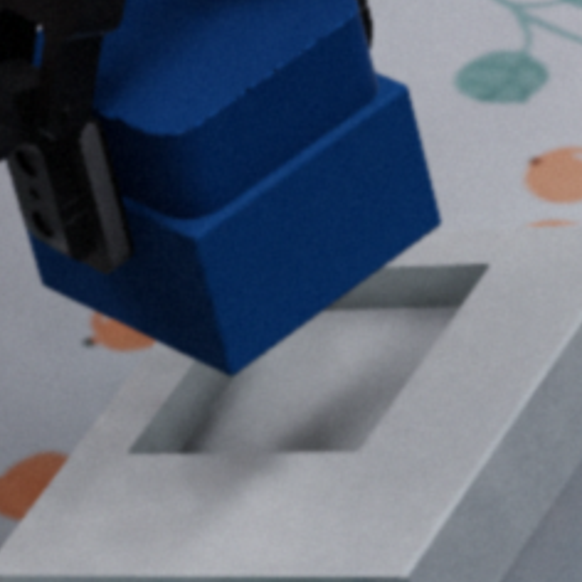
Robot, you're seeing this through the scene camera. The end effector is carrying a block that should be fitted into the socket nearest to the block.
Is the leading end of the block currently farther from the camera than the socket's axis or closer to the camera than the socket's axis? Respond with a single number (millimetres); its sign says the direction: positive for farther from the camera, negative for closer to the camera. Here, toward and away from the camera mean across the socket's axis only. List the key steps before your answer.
Leading end at (241, 256), socket at (308, 358)
Gap along the axis ≈ 38.9 mm
Pushed straight in, it lands at (314, 396)
Its miss has a component of 35.7 px closer to the camera
Scale that way ≈ 2.28 px/mm
Offset = 35.7 / 2.28 = 15.7 mm
Answer: -15.7

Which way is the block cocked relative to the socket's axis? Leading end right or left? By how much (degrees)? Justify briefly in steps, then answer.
Leading end at (241, 256)
50 mm back along its center line: (190, 66)
If it were straight, that would be at (145, 71)
The difference has a component of 41.8 px right
At about 4.74 px/mm, that's 41.8 / 4.74 = 8.8 mm
Its back end leans asin(8.8 / 50) = 10° that way, so its leading end points left
Answer: 10° left

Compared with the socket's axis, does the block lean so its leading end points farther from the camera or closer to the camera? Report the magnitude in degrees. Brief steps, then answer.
If it were straight, the block would be seen about 62° from end-on
It's seen about 56° from end-on
Its back end leans 62 - 56 = 6° closer to the camera, so its leading end points farther from the camera
Answer: 6° farther

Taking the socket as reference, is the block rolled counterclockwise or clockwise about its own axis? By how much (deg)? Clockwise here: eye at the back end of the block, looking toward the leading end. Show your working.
Across its leading end, its midline runs from (134, 333) to (346, 181)
Matched to the socket, that would run from (169, 344) to (311, 171)
So it's rolled about 18° clockwise
Answer: 18° clockwise

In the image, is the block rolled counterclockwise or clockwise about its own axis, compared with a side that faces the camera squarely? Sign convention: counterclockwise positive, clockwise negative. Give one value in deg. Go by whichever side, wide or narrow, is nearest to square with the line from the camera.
+34
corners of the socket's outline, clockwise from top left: (261, 271), (491, 263), (358, 451), (125, 454)
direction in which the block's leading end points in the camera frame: [0.23, 0.82, 0.52]
